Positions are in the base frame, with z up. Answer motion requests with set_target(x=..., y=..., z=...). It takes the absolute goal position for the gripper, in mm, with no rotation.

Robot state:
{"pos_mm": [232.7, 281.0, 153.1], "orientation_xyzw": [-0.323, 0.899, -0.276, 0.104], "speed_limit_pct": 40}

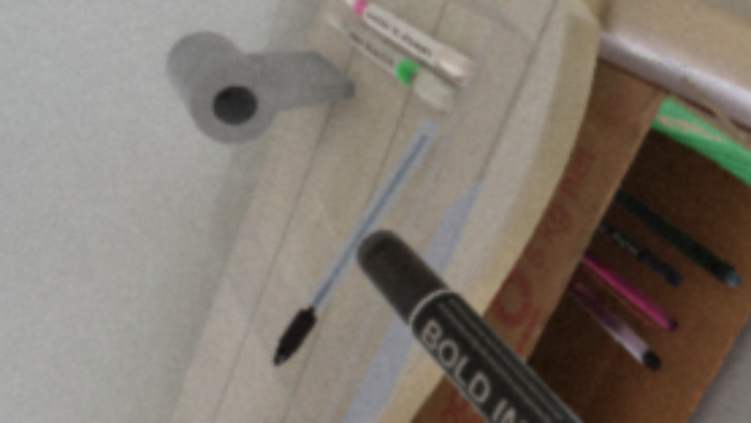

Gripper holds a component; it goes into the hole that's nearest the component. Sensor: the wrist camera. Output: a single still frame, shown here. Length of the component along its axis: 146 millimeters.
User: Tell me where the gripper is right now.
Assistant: [232.7, 281.0, 153.1]
